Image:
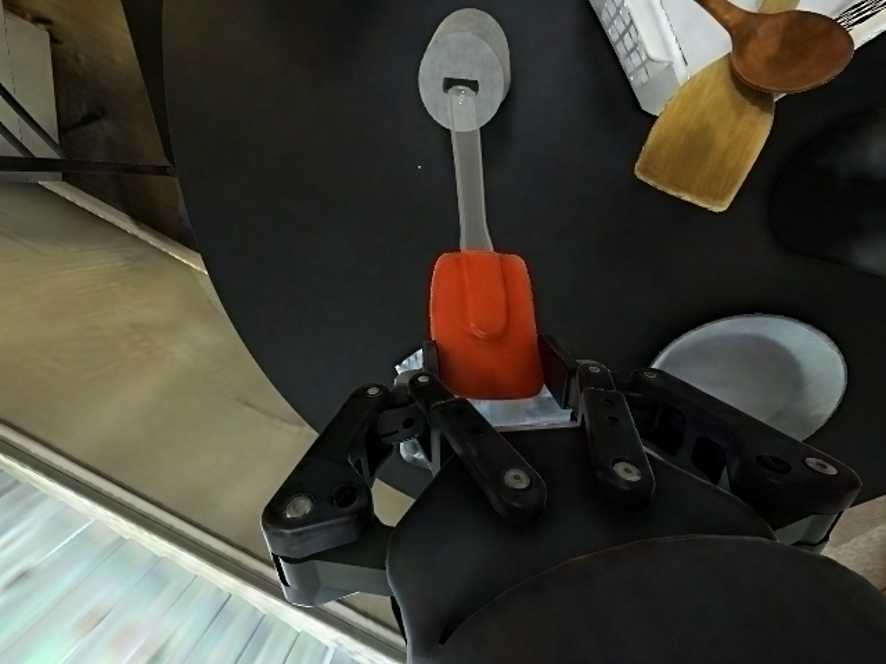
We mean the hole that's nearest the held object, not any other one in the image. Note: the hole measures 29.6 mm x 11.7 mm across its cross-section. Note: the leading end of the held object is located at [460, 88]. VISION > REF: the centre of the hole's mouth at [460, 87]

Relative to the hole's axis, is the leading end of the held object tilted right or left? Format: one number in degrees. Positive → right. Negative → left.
-15
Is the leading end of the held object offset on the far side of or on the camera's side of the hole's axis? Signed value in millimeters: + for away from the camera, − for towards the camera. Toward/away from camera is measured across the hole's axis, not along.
0
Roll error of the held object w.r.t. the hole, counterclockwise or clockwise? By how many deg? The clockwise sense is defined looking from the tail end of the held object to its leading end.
Clockwise, 5°
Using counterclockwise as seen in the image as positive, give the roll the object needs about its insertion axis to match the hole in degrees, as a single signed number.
5
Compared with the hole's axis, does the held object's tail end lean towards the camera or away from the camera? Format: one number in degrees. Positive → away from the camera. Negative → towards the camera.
+1
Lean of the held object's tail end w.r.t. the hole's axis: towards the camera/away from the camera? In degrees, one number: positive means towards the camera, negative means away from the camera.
-1
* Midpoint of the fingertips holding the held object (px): [485, 352]
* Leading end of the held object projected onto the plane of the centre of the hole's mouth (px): [460, 87]
